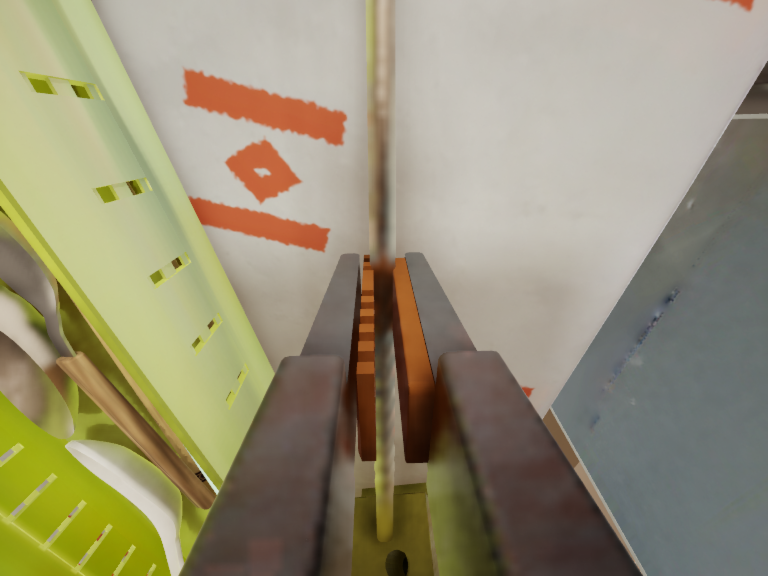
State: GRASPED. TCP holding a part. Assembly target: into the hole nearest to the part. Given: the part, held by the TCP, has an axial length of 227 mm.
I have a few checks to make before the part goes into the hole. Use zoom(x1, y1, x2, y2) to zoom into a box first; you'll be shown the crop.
zoom(310, 446, 440, 576)
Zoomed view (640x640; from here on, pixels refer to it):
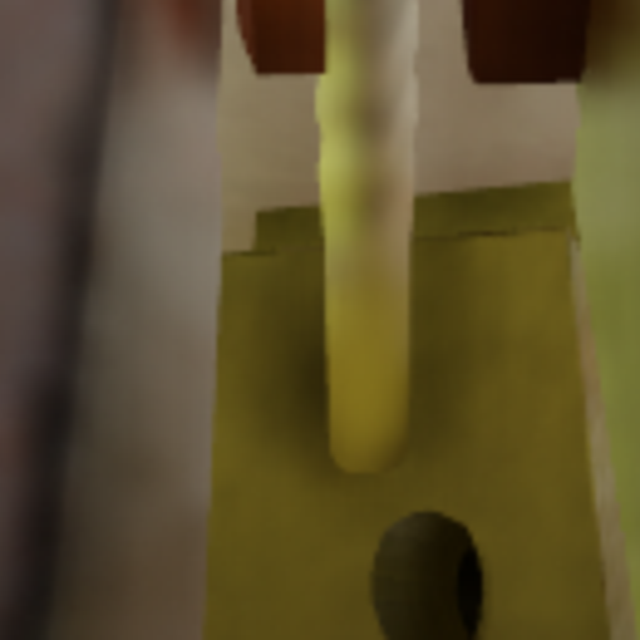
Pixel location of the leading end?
(369, 434)
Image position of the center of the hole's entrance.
(428, 584)
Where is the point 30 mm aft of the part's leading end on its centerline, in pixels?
(367, 138)
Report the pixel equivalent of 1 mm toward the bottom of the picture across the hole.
20.6
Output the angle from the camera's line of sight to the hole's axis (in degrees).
10°
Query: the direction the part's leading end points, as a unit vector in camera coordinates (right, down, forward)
[0.00, 0.91, 0.42]
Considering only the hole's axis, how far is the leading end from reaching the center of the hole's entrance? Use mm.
Unclear when looking along the axis: about 0 to 12 mm. A look from the side would settle it.
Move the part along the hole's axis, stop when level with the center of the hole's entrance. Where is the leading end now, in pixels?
(378, 439)
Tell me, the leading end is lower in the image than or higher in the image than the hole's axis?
Higher
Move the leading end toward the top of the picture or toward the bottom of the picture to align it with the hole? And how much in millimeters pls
Down, 7.5 mm
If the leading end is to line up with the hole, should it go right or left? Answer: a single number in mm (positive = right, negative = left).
3.2
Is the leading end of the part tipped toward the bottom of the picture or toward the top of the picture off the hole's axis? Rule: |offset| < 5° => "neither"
Down
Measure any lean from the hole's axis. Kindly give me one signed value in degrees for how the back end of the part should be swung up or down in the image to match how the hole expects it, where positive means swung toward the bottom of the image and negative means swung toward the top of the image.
+23°
